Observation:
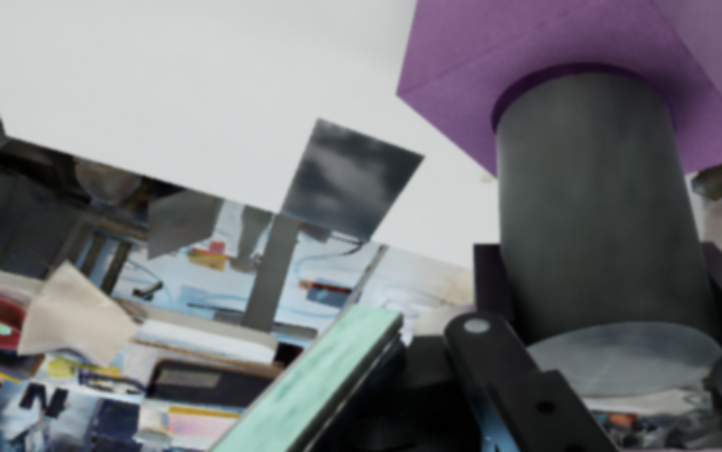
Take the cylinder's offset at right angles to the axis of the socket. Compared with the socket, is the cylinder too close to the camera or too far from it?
Too close

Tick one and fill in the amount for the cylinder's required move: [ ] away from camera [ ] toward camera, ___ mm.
Away from camera, 3 mm

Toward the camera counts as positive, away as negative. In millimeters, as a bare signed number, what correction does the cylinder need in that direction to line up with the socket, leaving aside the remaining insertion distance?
-3

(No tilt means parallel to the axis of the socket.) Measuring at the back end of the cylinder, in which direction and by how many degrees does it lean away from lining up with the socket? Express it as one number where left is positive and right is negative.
-7°

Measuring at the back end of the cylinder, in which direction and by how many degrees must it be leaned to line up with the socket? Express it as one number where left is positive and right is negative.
+7°
